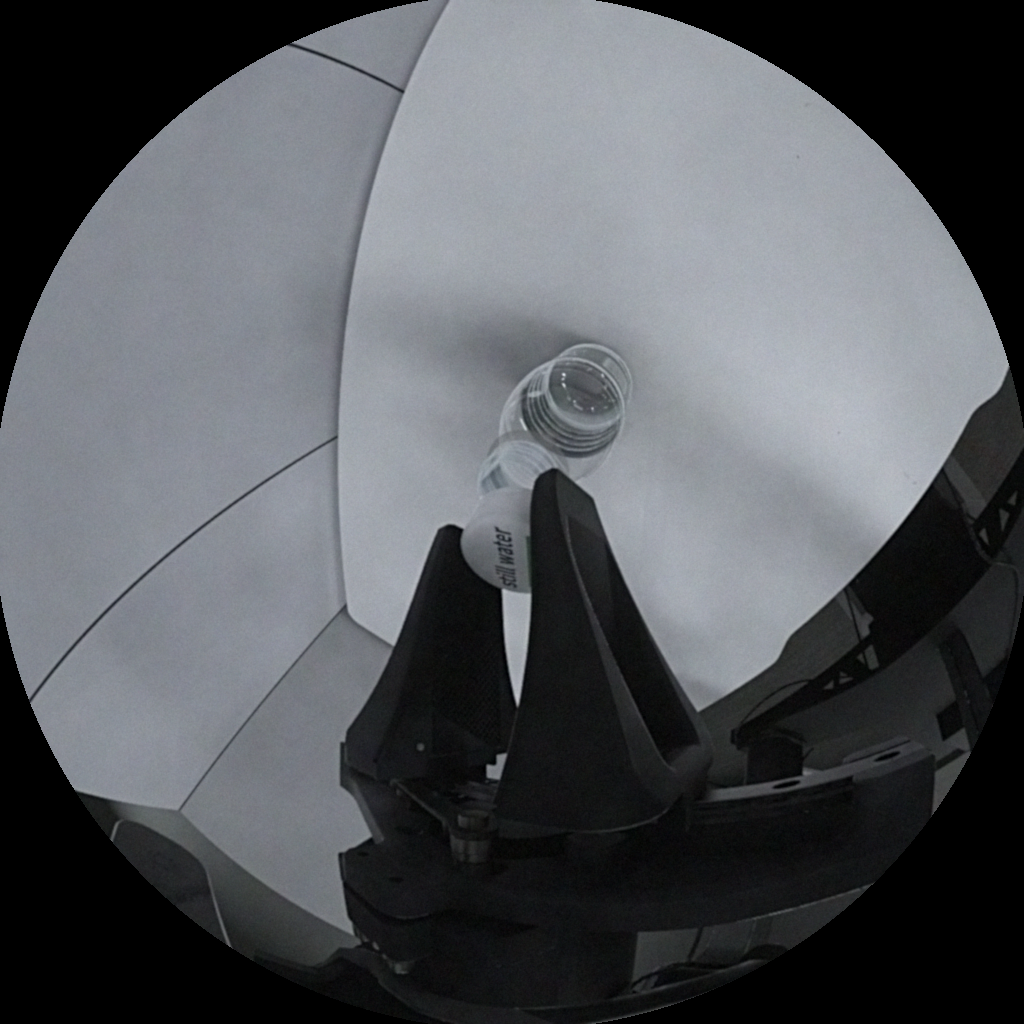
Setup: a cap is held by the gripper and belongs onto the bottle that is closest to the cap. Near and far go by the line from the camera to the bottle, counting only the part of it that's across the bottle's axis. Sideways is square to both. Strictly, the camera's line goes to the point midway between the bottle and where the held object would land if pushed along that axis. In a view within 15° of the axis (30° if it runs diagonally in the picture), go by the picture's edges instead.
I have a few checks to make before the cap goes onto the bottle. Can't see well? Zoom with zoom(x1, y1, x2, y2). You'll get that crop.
zoom(430, 410, 630, 610)
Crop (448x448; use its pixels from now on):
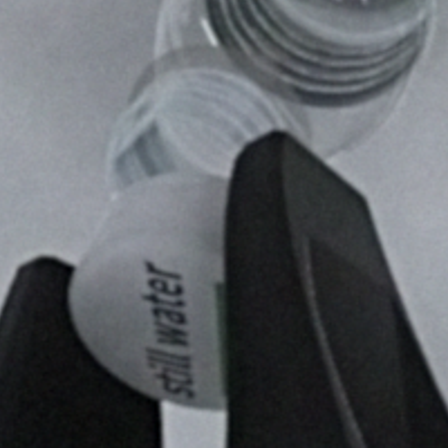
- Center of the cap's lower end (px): (210, 269)
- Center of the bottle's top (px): (178, 189)
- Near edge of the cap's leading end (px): (266, 192)
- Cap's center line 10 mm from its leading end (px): (189, 323)
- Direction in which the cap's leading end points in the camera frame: [0.27, -0.63, 0.73]
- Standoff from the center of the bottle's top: 14.1 mm
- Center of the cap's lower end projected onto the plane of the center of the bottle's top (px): (241, 214)

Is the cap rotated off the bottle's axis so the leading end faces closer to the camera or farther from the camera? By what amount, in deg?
4 degrees closer

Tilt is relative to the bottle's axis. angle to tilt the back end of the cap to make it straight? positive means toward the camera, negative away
+4°

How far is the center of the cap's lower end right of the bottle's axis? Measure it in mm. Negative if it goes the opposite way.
9.7

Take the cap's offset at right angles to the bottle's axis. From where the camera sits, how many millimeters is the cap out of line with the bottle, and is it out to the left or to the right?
9.7 mm, to the right

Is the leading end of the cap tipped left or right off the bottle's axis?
Left

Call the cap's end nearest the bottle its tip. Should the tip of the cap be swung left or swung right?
It should be swung right.
